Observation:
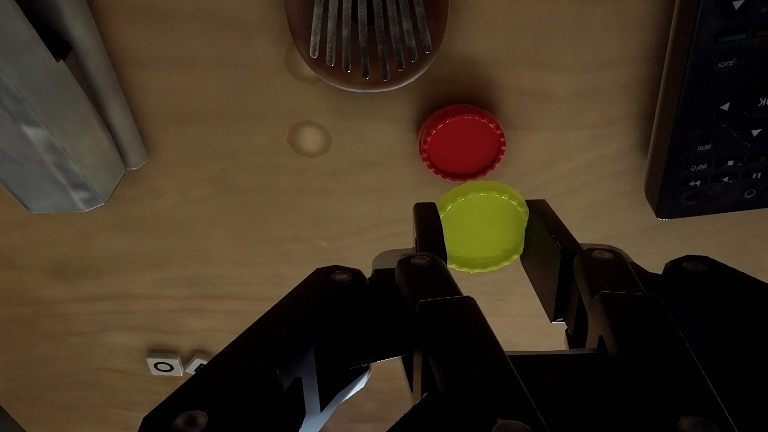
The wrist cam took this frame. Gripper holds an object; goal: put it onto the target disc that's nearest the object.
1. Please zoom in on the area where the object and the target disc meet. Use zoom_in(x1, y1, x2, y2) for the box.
zoom_in(310, 0, 580, 270)
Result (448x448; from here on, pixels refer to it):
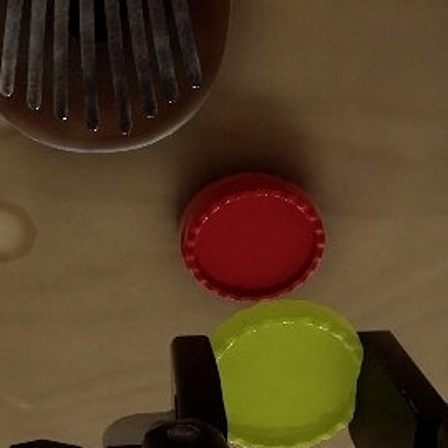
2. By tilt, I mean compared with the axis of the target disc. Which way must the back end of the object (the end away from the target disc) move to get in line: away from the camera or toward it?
Away from the camera
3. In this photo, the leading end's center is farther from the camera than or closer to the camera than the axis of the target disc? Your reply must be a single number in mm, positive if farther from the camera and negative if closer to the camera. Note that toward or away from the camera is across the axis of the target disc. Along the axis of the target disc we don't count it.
-3.7
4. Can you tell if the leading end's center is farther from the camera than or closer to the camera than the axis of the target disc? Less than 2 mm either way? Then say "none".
closer
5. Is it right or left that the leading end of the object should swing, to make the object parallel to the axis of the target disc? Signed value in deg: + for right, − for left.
2.4
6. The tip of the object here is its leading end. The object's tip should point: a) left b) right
b
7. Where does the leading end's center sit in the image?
(279, 369)
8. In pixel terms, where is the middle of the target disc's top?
(255, 248)
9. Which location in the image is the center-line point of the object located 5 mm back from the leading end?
(283, 385)
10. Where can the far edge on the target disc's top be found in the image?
(264, 301)
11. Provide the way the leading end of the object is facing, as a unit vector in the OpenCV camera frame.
[-0.01, -0.58, 0.82]
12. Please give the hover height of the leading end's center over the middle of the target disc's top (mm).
44.7
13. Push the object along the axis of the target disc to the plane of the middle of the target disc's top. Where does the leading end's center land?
(255, 235)
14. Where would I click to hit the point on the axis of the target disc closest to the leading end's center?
(278, 383)
